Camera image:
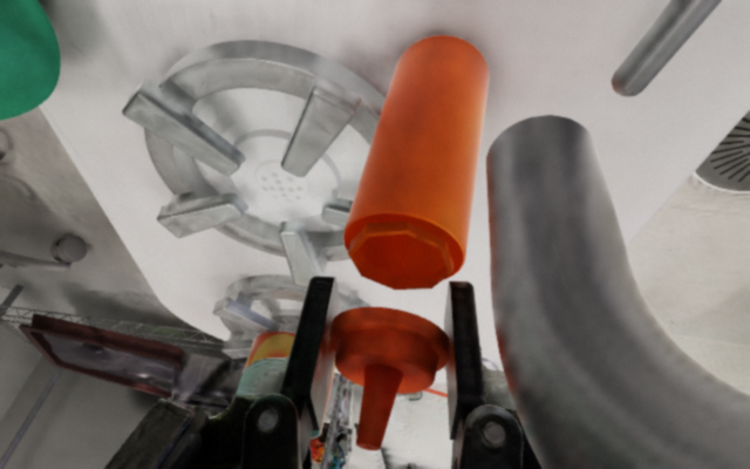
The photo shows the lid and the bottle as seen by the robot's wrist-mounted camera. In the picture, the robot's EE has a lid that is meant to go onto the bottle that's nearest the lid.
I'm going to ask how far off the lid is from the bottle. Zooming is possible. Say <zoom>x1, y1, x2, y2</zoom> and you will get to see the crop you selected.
<zoom>210, 79, 600, 469</zoom>
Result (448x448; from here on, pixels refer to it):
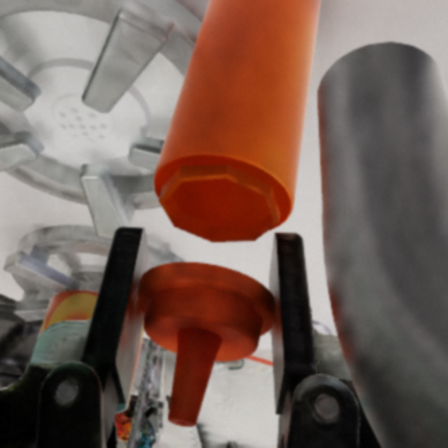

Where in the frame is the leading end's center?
(206, 295)

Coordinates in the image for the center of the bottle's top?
(218, 211)

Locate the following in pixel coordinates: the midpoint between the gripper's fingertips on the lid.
(207, 249)

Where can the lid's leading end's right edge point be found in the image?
(275, 305)

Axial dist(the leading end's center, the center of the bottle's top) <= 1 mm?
No

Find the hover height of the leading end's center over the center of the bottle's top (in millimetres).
13.4 mm

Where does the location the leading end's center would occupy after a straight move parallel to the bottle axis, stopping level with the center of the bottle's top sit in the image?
(213, 249)

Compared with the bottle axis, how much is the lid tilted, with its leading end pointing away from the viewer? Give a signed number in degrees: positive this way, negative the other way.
+1

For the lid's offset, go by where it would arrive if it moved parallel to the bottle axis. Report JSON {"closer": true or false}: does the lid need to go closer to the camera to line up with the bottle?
{"closer": true}

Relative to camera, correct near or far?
Near

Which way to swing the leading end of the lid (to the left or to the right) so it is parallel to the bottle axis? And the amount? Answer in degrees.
Right, 1°
